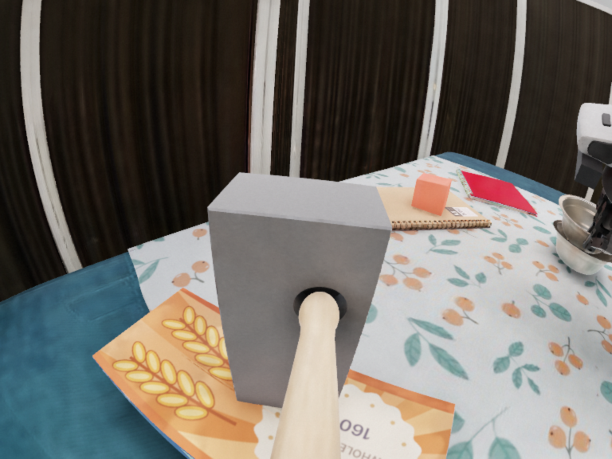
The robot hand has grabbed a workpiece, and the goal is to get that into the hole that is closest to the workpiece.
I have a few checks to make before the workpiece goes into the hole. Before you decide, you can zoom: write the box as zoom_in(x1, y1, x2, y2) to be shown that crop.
zoom_in(240, 190, 490, 440)
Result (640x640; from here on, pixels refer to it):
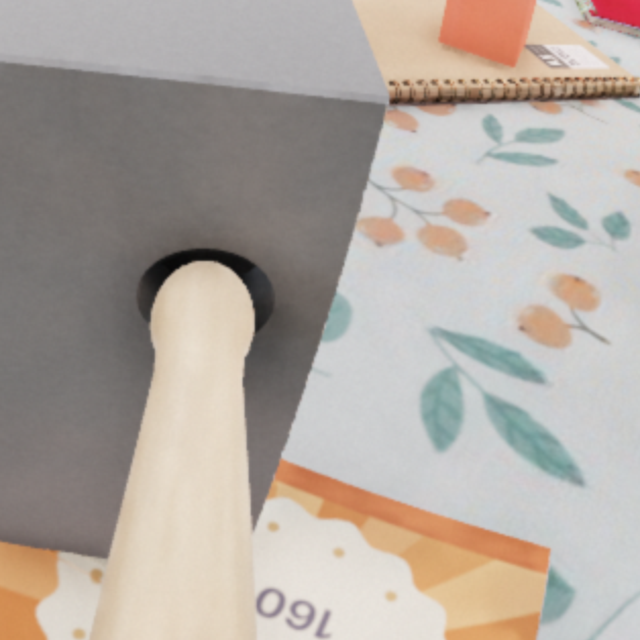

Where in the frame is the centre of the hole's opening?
(205, 301)

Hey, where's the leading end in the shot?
(206, 270)

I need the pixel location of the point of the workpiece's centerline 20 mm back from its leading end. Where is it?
(194, 425)

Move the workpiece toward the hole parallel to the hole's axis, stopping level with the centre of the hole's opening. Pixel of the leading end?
(206, 265)

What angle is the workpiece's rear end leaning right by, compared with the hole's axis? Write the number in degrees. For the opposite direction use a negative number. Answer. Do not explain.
-1

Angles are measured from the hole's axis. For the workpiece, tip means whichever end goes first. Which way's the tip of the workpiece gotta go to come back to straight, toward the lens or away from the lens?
Away

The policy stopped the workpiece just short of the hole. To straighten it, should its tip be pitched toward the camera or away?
Its tip should be pitched away from the camera.

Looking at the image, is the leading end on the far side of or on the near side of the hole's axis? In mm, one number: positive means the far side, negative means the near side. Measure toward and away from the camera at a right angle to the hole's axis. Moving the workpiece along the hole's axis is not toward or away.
-5.7

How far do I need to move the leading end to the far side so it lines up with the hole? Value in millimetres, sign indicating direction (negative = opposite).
5.7
